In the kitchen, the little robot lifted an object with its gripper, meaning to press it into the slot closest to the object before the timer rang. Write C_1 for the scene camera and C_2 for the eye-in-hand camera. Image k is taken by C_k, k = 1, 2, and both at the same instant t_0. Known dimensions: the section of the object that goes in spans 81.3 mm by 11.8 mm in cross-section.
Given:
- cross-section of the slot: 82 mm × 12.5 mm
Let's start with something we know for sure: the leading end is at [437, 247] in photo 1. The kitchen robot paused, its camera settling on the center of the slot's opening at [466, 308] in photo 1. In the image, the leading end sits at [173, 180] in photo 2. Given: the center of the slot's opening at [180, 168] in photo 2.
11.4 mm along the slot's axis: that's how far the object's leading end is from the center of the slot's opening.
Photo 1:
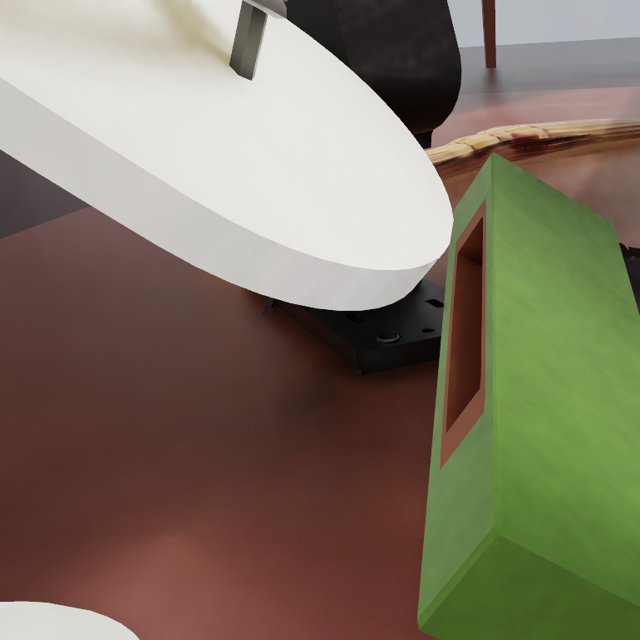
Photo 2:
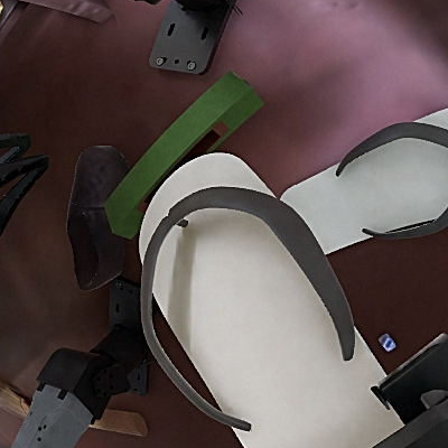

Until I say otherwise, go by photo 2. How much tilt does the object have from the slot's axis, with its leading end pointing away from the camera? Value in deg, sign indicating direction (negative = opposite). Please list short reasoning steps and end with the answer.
If it were straight, the object would be seen about 41° from end-on
It's seen about 37° from end-on
Its rear end leans 41 - 37 = 4° towards the camera, so its leading end points away from the camera
Answer: 4
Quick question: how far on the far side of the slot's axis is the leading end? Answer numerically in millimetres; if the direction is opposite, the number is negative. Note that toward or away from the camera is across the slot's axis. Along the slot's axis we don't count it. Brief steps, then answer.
Photo 2: leading end at [173, 180], slot at [180, 168]
Photo 1: leading end at [437, 247], slot at [466, 308]
Let g be the gap along the axis, d the offset away from photo 2's camera, and s the offset to the right in photo 2
s ≈ -9.4 mm
In photo 2 it looks 4.9 mm out along the axis: 0.64 g + 0.76 d + 0.02 s = 4.9
In photo 1 it looks 12.1 mm out along the axis: 0.97 g + 0.16 d - 0.16 s = 12.1
Solving: g = 11.4 mm, d = -2.9 mm
Answer: -2.9
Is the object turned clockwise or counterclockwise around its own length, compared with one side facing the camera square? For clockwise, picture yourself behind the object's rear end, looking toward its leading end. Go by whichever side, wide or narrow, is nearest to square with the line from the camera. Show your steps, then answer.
Across its leading end, its midline runs from [163, 191] to [184, 169]
Square to the camera, that would run from [160, 188] to [187, 172]
So it's rolled about 19° counterclockwise
Answer: counterclockwise
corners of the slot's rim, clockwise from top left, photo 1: [483, 215], [480, 387], [444, 435], [456, 253]
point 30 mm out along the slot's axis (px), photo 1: [346, 241]
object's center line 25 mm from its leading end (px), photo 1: [342, 185]
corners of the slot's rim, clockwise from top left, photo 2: [212, 129], [221, 136], [153, 206], [143, 201]
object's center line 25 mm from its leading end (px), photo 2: [183, 197]
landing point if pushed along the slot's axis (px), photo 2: [169, 172]
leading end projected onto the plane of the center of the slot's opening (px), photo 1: [481, 272]
